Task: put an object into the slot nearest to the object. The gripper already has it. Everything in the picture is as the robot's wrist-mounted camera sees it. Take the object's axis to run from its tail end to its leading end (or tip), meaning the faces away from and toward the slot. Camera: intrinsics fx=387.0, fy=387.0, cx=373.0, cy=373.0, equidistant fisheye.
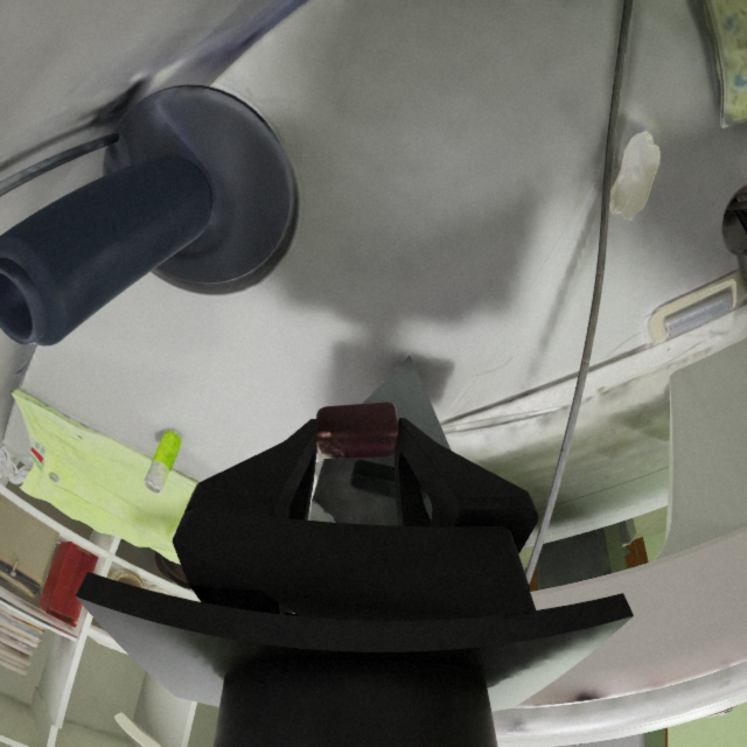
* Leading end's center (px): (356, 444)
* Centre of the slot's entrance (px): (389, 481)
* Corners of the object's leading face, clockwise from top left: (320, 431), (391, 427), (394, 457), (319, 461)
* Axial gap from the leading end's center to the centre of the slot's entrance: 14 mm
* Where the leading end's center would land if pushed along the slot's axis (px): (352, 461)

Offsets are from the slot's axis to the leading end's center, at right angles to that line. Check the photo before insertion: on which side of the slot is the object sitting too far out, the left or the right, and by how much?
The left, 18 mm

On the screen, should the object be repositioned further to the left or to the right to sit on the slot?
It should be repositioned further to the right.

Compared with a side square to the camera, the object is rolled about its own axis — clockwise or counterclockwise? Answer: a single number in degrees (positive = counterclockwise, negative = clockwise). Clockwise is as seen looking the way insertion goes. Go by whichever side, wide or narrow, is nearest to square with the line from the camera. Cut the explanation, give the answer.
-6

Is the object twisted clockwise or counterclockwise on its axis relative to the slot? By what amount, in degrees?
13 degrees counterclockwise

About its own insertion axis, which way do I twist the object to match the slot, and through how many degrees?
Clockwise, through 13 degrees.

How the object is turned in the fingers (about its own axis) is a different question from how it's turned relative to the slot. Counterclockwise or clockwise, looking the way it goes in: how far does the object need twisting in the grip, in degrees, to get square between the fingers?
clockwise, 4 degrees

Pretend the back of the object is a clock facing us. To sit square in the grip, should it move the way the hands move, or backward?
It should move the way the hands move, 4°.

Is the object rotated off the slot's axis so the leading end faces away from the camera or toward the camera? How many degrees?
10 degrees away

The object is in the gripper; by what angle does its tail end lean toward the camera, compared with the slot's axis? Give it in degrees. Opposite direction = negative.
+10

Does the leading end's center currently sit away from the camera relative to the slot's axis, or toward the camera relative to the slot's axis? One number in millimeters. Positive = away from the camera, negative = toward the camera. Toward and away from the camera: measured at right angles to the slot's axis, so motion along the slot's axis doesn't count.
+4
